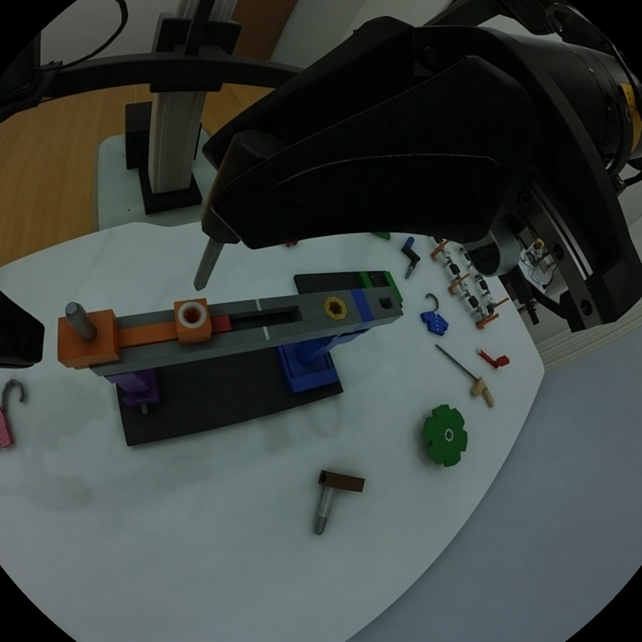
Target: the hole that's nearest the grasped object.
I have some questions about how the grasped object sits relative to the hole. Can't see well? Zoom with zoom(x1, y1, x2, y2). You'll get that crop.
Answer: zoom(150, 230, 270, 350)
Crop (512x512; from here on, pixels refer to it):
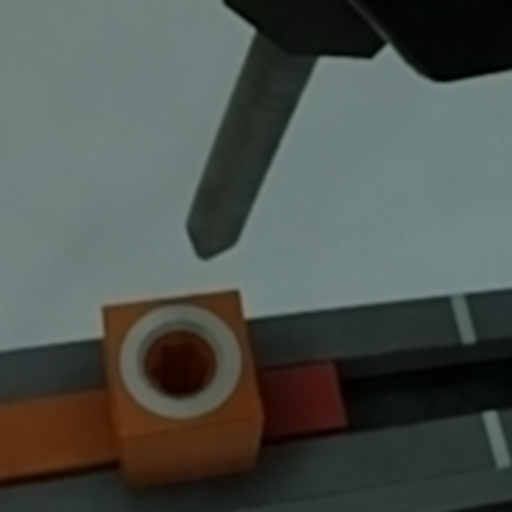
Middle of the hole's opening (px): [180, 360]
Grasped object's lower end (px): [203, 253]
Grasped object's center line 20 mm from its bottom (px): [248, 138]
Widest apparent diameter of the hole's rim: 80 px
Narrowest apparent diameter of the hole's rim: 74 px
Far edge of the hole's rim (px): [182, 322]
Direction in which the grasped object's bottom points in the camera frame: [-0.54, 0.43, 0.72]
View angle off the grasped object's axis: 34°
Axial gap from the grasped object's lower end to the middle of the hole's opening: 24.6 mm
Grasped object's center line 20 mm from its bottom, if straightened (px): [215, 138]
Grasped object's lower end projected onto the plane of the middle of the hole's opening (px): [195, 358]

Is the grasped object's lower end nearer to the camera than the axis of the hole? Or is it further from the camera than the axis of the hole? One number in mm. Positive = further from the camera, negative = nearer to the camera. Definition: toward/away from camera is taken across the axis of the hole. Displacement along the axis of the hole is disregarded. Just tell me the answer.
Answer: 0.3

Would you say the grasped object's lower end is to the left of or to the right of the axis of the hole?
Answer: Right

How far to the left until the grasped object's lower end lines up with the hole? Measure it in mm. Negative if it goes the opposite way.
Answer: 1.9

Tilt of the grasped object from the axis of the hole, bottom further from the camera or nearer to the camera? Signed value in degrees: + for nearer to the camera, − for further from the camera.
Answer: 2

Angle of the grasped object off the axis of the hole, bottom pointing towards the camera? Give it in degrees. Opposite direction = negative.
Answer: 2

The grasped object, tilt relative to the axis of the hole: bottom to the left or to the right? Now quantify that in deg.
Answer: 9° left

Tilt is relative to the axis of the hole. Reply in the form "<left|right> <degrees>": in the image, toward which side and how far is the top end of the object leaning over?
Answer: right 9
